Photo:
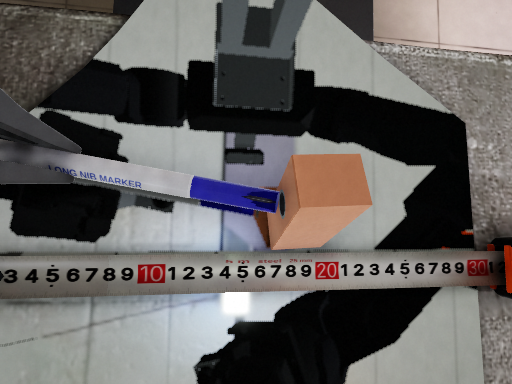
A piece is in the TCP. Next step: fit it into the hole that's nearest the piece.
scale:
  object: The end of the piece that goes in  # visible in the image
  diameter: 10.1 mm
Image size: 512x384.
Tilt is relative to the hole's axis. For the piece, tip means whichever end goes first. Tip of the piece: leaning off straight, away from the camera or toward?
Toward
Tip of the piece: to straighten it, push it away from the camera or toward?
Away
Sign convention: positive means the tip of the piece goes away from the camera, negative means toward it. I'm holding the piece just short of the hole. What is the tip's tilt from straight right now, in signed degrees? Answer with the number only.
-5
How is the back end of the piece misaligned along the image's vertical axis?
Tilted up
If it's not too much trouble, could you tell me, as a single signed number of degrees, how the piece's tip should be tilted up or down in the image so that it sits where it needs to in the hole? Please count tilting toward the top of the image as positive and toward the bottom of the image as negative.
+13°
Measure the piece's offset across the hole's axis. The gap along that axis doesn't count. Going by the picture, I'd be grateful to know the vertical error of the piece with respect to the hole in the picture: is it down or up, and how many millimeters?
Up, 0.8 mm
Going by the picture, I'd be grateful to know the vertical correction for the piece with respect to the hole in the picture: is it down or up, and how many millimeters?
Down, 0.8 mm
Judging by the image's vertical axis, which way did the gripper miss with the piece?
Up
